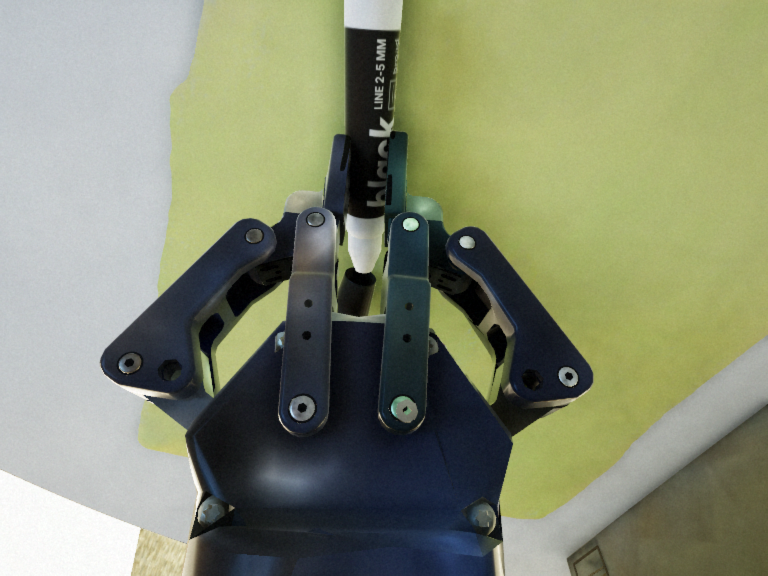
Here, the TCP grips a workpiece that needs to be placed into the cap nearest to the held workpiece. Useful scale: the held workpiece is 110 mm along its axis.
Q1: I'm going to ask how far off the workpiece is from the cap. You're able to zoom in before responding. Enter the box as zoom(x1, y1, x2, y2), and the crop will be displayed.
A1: zoom(290, 130, 460, 300)
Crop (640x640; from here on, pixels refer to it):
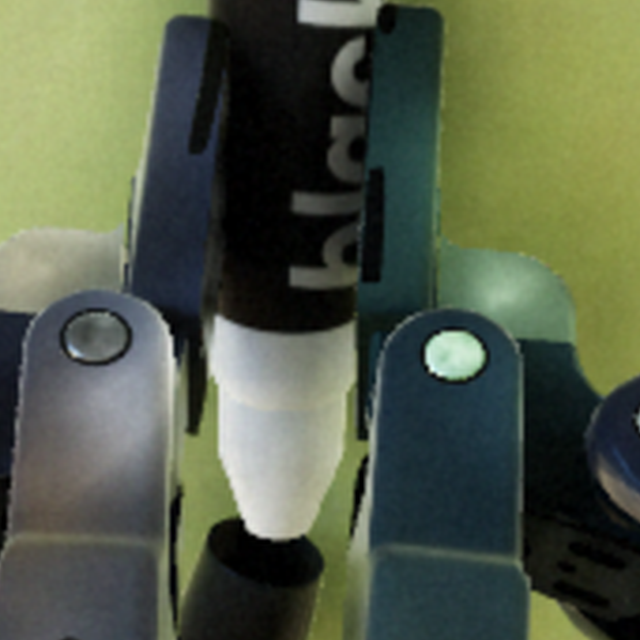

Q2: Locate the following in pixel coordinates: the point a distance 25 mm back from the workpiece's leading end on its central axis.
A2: (285, 329)

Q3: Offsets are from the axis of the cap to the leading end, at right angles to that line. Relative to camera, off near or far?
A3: Near

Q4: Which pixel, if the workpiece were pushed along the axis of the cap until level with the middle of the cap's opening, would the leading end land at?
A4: (265, 562)

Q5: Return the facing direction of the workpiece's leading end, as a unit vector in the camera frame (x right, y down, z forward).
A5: [-0.06, 0.82, 0.57]

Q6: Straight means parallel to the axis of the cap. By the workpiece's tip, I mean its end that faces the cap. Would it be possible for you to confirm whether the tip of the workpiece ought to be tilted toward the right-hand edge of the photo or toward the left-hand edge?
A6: It ought to be tilted toward the left-hand edge.

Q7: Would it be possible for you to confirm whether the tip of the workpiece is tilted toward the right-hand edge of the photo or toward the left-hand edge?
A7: It is tilted toward the right-hand edge.

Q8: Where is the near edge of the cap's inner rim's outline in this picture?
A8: (255, 583)

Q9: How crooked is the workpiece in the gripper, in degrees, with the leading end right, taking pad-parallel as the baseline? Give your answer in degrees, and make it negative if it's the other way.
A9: 1

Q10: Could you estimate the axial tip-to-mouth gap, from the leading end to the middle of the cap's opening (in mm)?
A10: 6

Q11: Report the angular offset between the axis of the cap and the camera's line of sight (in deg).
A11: 58

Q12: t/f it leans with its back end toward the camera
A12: true

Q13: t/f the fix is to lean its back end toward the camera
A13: false

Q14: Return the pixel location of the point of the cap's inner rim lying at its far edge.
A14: (274, 523)

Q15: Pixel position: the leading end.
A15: (278, 521)
